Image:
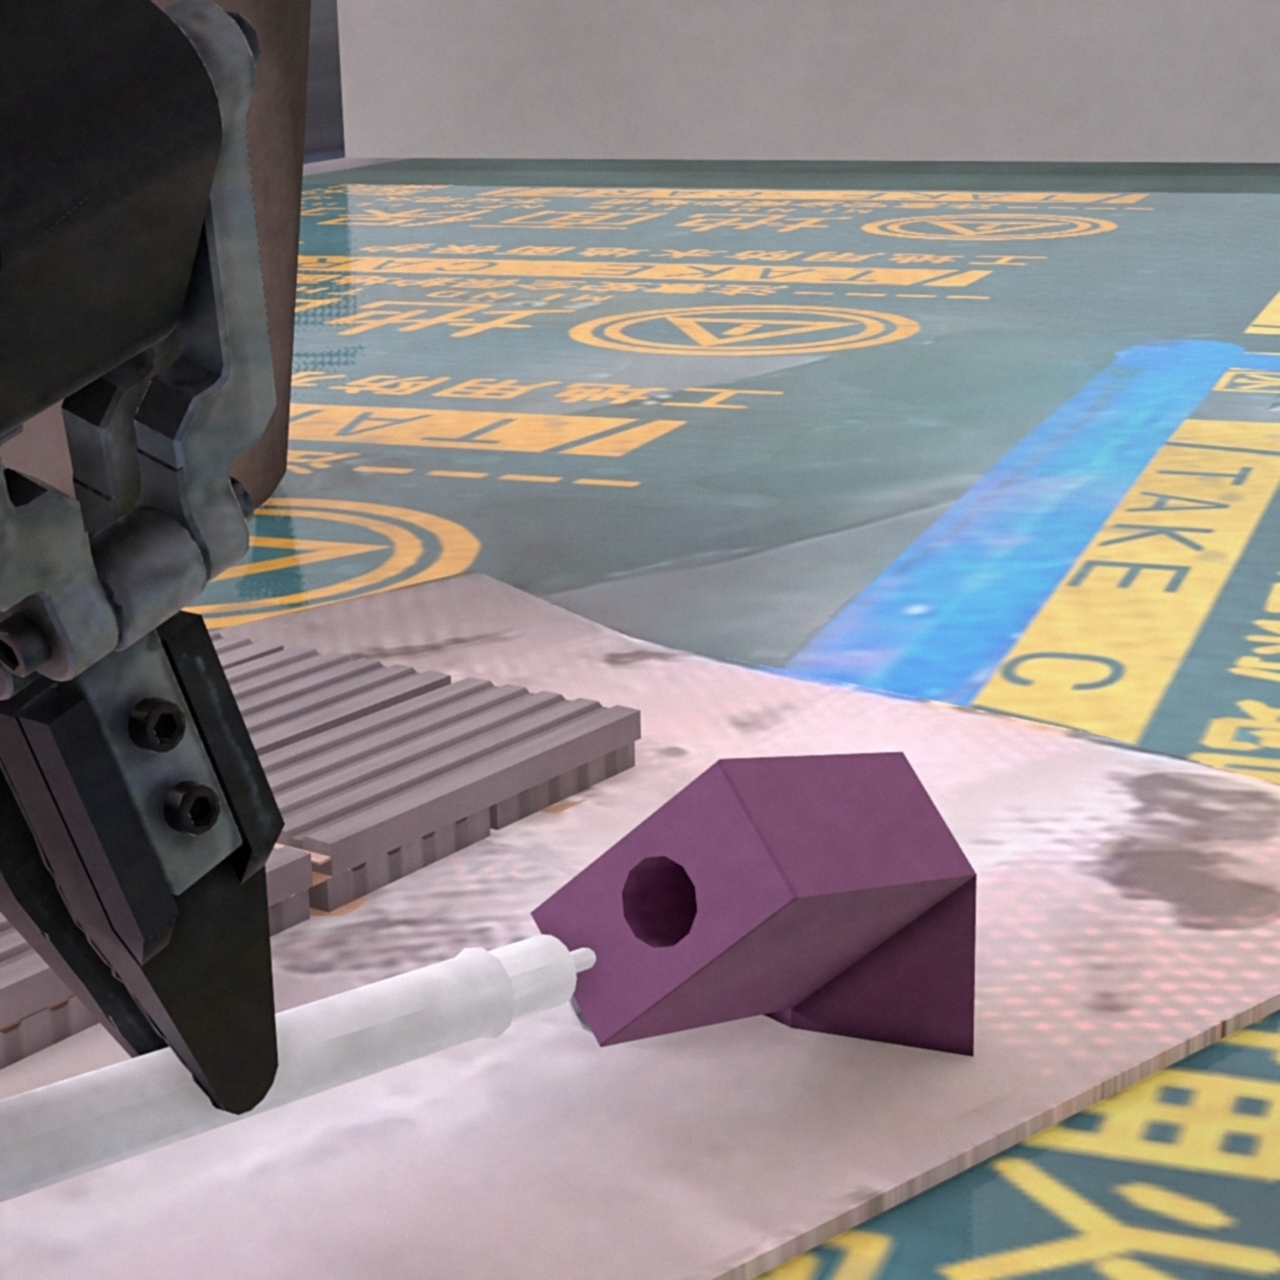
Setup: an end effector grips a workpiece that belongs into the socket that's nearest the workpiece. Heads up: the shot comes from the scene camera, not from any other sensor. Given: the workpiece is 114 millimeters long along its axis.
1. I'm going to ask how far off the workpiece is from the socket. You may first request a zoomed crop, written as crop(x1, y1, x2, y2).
crop(320, 740, 800, 1220)
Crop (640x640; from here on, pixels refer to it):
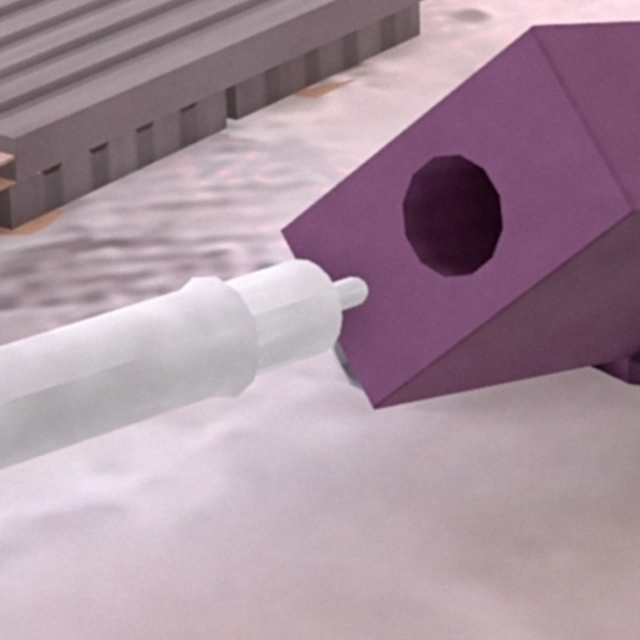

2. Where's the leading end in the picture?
x=363, y=288

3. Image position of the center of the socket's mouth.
x=452, y=215

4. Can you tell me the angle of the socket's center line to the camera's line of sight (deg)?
35 deg

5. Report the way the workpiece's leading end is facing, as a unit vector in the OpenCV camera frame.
[0.65, -0.12, 0.75]

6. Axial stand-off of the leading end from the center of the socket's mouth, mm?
14.3 mm

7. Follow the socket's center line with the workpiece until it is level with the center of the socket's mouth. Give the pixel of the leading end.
x=446, y=275

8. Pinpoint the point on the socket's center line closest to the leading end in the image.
x=369, y=226

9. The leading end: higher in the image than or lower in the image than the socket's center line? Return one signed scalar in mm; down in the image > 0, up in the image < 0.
6.0

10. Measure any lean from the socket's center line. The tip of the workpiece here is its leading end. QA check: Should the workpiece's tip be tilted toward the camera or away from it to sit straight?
The tip should be tilted 6° away from the camera.

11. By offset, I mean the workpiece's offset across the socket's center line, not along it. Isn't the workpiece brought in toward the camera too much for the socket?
No

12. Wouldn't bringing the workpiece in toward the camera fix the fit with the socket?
Yes

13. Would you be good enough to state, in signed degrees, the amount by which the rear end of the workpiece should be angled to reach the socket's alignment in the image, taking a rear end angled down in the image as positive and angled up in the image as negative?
-7°

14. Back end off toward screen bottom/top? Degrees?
Toward screen bottom, 7°
